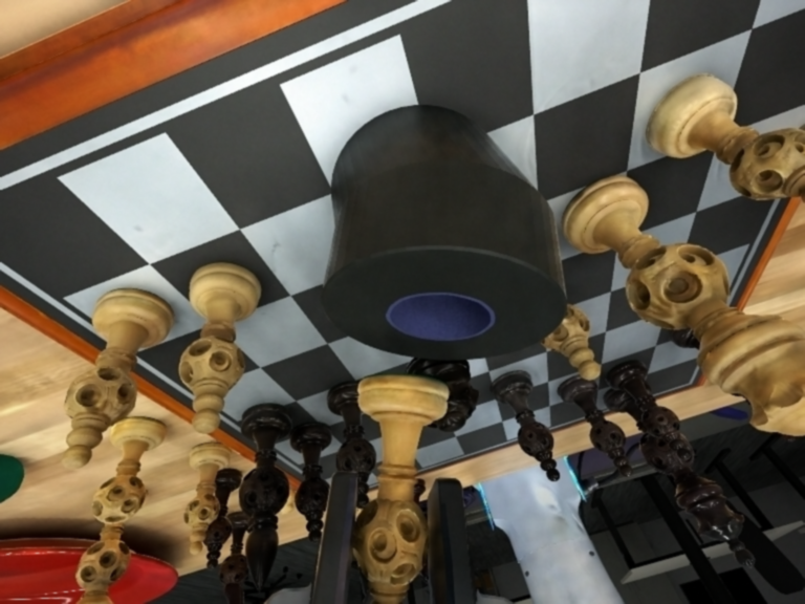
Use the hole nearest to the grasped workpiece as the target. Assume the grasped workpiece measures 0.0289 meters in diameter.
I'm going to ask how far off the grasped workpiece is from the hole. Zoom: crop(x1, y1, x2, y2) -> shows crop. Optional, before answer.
crop(150, 174, 580, 604)
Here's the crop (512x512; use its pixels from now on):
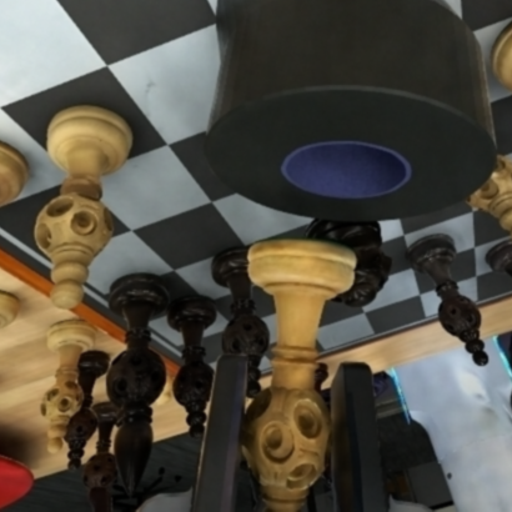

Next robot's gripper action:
Tilt the grasped workpiece's back end 3 deg closer to the camera, pivoting on its leading end. Move the grasped workpiece 10.1 mm right and 14.5 mm closer to the camera. Then guide it straight in.
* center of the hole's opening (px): (345, 172)
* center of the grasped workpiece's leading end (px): (302, 250)
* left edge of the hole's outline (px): (285, 169)
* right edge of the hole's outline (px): (405, 176)
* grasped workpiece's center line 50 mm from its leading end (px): (288, 471)
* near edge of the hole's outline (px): (349, 143)
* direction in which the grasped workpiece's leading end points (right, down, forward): [0.07, -0.90, 0.43]

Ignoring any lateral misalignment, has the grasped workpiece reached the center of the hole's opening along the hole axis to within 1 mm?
no
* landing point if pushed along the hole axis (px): (307, 192)
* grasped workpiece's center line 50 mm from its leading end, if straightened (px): (285, 473)
